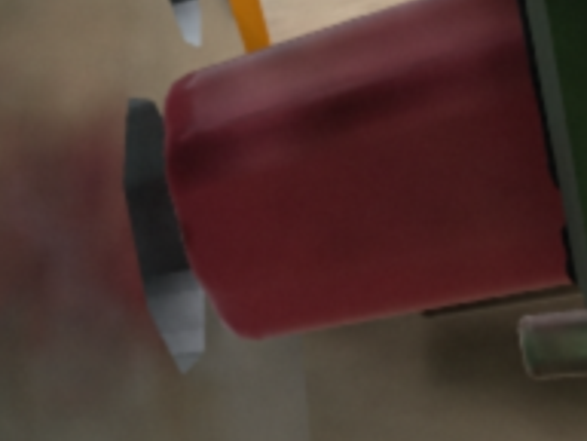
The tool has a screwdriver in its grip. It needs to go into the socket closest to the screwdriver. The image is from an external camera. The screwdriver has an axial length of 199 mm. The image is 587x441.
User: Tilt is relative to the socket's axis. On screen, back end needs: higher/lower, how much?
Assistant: Lower, 4°
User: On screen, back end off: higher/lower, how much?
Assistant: Higher, 4°
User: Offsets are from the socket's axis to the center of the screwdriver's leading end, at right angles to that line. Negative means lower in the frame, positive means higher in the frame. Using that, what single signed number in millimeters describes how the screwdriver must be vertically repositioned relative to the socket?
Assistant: -1 mm
